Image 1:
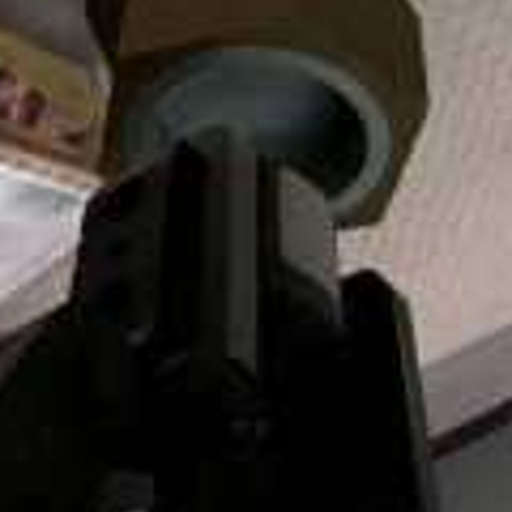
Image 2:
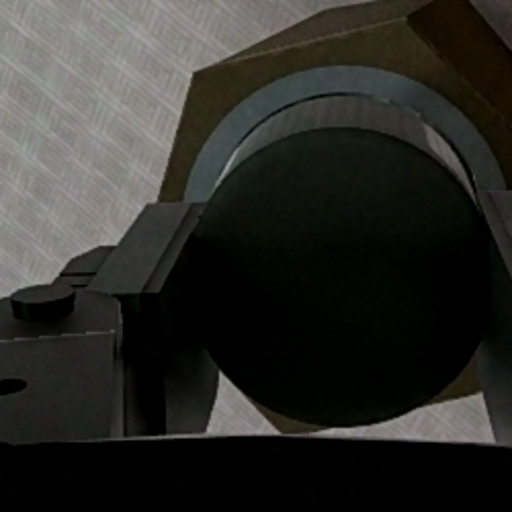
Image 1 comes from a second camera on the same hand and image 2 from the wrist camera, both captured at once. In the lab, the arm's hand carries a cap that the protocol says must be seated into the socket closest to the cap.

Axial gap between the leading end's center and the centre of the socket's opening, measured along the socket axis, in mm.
15.2 mm
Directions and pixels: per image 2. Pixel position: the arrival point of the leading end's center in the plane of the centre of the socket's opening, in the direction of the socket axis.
(348,205)
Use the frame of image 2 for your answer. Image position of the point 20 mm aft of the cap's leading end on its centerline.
(341,273)
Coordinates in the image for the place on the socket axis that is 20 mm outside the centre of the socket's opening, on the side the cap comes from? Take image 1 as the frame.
(250,247)
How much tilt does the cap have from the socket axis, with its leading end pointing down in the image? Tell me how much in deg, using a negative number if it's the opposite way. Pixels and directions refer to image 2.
-4
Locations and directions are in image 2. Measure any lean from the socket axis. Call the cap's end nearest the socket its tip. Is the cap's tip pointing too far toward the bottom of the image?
No
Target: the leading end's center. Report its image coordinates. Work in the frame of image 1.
(232,227)
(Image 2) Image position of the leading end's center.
(344,225)
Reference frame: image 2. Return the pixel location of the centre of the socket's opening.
(345,231)
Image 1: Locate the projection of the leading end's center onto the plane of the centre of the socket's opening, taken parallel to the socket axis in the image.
(238,152)
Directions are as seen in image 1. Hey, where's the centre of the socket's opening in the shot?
(256,146)
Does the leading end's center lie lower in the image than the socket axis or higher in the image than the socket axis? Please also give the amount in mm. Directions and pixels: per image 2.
Higher, 3.4 mm
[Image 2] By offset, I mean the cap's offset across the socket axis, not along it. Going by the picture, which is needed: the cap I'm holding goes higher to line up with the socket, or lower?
lower
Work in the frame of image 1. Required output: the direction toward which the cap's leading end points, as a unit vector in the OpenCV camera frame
[0.00, -0.59, 0.81]
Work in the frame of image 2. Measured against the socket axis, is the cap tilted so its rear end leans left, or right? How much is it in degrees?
Right, 1°
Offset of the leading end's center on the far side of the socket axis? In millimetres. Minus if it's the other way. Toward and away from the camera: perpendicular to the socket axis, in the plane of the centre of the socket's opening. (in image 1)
1.8
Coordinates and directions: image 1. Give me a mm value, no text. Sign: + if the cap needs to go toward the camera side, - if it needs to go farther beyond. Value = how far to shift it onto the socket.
1.8
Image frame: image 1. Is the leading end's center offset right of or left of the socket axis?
Left
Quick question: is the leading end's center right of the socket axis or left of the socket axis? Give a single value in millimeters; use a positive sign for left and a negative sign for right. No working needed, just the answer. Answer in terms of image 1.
2.9
